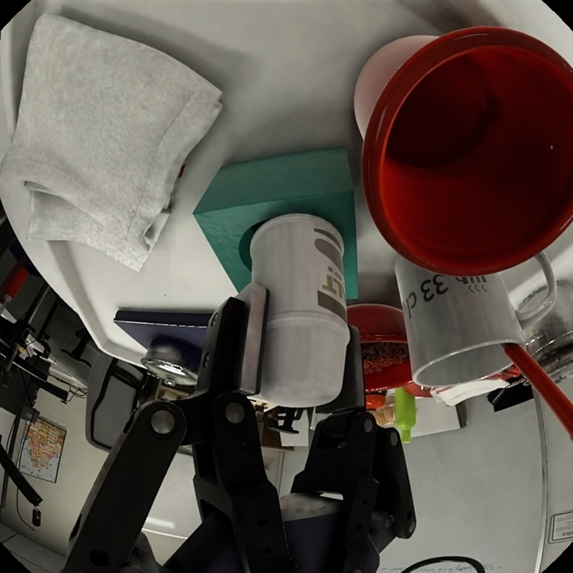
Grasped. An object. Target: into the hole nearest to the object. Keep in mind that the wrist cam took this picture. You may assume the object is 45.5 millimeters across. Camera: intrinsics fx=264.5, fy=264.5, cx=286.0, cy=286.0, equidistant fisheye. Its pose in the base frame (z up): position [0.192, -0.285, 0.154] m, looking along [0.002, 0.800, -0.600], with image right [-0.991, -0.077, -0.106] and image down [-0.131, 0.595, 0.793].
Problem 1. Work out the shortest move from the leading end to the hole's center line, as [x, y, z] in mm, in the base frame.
[5.0, 9.9, 0.0]
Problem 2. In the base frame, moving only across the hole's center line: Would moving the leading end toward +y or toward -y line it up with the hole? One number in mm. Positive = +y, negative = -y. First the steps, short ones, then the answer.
Move to the right ≈ -5.0 mm, along [-1.00, 0.00, 0.00]
Move further from the camera ≈ 9.9 mm, along [0.00, 1.00, 0.00]
y: -5.0 × 0.0 + 9.9 × 1.0 = 9.9 mm
Final answer: 9.9
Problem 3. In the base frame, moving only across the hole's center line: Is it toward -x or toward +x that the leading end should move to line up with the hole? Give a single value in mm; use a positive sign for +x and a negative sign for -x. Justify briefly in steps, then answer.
Move to the right ≈ -5.0 mm, along [-1.00, 0.00, 0.00]
Move further from the camera ≈ 9.9 mm, along [0.00, 1.00, 0.00]
x: -5.0 × -1.0 + 9.9 × 0.0 = 5.0 mm
Final answer: 5.0
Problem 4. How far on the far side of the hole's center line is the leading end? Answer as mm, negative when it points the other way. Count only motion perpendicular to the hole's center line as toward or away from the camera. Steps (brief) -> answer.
Leading end at [296, 250], hole at [286, 256]
Gap along the axis ≈ 4.3 mm
Pushed straight in, it lands at [297, 244]
Its miss has a component of 13.6 px nearer to the camera
Scale that way ≈ 1.37 px/mm
Offset = 13.6 / 1.37 = 9.9 mm
Final answer: -9.9
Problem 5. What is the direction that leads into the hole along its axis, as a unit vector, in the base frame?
[0.00, 0.00, -1.00]
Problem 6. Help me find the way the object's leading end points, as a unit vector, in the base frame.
[0.10, 0.01, -0.99]
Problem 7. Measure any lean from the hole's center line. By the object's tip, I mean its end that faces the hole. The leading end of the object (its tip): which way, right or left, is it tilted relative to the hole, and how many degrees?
Left, 6°
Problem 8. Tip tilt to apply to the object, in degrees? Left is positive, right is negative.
-6°
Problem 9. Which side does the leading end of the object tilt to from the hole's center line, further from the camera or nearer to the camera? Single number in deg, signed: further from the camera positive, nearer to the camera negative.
0
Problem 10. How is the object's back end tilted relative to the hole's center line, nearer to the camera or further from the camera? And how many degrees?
0°
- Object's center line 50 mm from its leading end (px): [299, 344]
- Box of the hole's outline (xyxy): [239, 218, 334, 285]
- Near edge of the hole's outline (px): [290, 218]
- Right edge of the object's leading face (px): [342, 253]
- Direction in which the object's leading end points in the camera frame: [0.00, -0.80, 0.60]
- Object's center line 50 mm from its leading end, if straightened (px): [286, 344]
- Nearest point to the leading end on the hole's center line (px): [285, 262]
